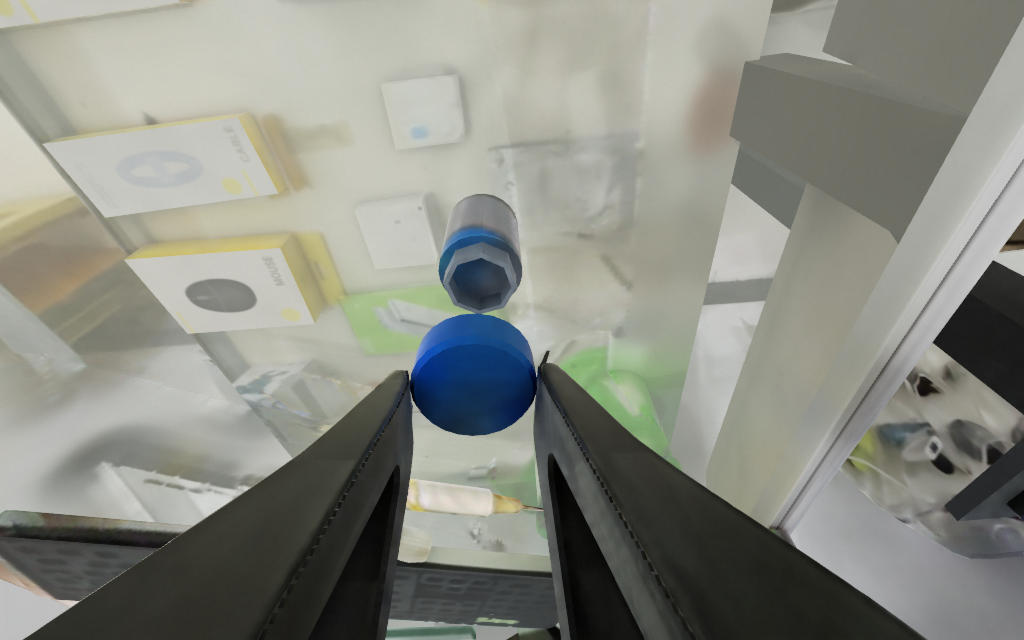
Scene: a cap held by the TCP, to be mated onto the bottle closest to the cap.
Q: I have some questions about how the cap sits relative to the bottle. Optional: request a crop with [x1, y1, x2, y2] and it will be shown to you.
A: [350, 230, 610, 490]
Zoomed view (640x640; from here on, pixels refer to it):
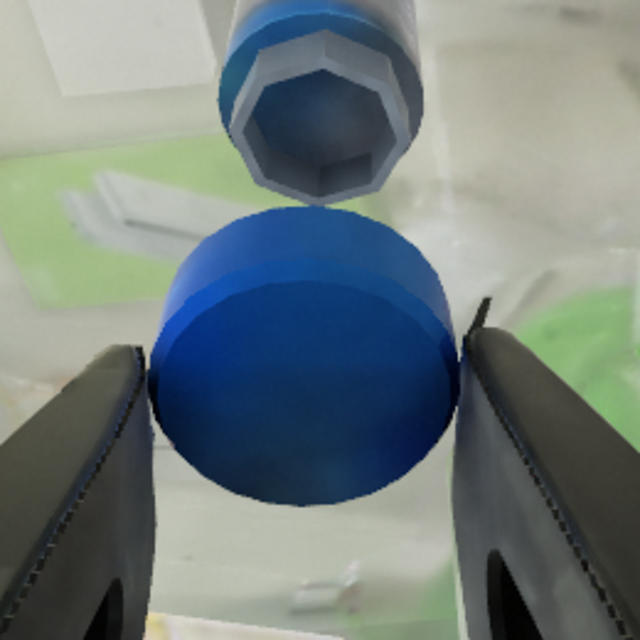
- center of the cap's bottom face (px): (307, 329)
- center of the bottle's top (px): (319, 137)
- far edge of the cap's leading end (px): (302, 437)
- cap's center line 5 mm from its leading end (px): (306, 364)
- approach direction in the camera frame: [-0.03, -0.63, 0.78]
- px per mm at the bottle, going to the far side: 7.2
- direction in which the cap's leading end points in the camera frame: [-0.06, -0.51, 0.86]
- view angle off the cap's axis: 37 degrees
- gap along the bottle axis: 3.15 cm
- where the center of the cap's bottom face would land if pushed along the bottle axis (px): (318, 135)
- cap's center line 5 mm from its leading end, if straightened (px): (305, 371)

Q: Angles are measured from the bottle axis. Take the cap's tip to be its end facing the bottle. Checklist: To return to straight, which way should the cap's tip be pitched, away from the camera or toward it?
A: The tip should be pitched 9° toward the camera.

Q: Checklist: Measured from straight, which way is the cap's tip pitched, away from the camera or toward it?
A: The tip is pitched 9° away from the camera.
